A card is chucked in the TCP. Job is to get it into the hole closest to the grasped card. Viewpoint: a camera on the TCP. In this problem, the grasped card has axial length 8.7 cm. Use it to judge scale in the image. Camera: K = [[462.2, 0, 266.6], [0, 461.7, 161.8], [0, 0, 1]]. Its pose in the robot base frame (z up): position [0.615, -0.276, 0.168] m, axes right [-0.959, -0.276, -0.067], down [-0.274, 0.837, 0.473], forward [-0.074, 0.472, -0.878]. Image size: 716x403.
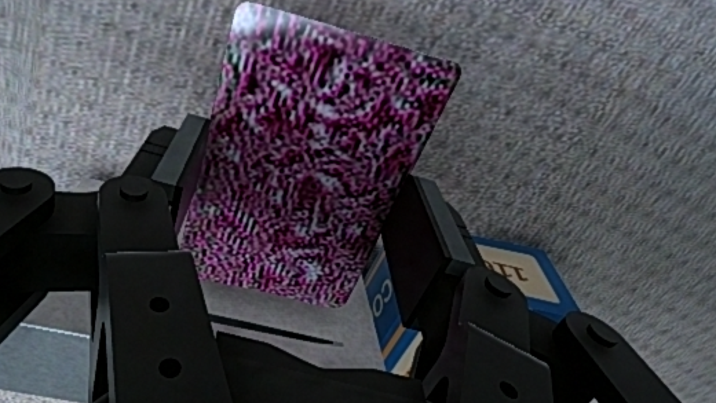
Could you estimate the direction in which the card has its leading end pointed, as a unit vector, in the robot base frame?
[-0.01, 1.00, 0.00]
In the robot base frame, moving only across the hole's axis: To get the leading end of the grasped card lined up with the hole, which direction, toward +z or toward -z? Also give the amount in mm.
+z, 7.6 mm
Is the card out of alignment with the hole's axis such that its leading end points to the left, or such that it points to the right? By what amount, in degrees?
right, 1 deg
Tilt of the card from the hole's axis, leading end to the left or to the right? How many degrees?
right, 1 deg
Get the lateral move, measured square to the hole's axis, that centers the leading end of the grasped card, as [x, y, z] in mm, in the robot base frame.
[1.8, 0.0, 7.6]
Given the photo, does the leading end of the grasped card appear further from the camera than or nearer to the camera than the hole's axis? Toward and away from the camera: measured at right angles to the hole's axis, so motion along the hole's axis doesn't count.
further
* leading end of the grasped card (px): [260, 292]
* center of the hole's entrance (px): [246, 325]
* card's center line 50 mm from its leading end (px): [307, 163]
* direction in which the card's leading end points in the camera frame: [-0.26, 0.84, 0.47]
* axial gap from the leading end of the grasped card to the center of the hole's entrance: 7.9 mm
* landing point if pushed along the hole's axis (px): [254, 308]
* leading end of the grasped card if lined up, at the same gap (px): [253, 308]
